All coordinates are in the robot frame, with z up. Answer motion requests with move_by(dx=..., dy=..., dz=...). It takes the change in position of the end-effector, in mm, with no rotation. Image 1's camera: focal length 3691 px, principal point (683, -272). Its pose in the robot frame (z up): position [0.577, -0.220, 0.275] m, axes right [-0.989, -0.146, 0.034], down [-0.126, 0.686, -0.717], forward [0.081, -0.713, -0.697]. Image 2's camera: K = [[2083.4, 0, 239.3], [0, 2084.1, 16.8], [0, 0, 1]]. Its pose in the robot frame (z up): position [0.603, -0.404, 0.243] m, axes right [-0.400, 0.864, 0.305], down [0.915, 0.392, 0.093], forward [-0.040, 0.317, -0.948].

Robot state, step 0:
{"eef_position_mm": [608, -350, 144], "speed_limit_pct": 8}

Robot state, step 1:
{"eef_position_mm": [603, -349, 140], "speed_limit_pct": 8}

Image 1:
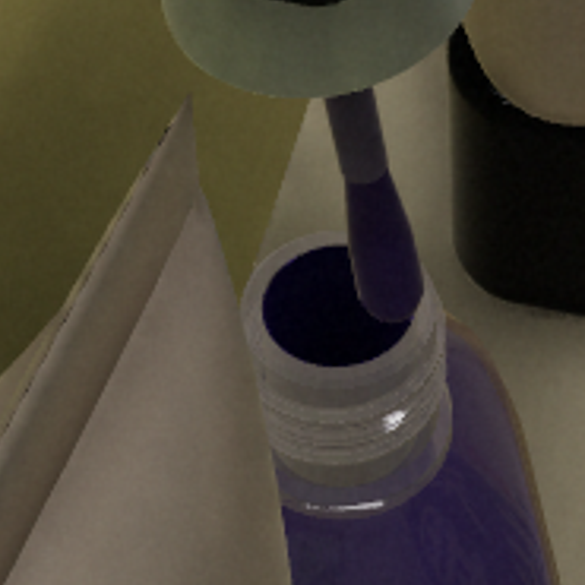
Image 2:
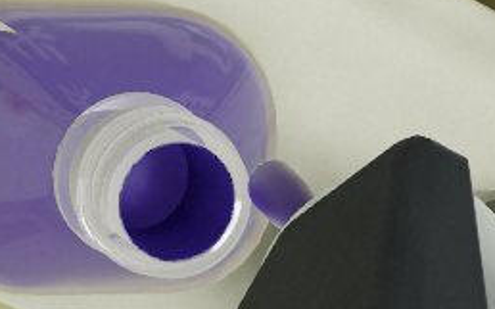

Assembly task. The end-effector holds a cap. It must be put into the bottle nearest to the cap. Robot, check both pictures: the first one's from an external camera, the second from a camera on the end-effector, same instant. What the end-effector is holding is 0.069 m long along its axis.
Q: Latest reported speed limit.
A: 8%

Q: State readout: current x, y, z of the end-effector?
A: [603, -349, 140]
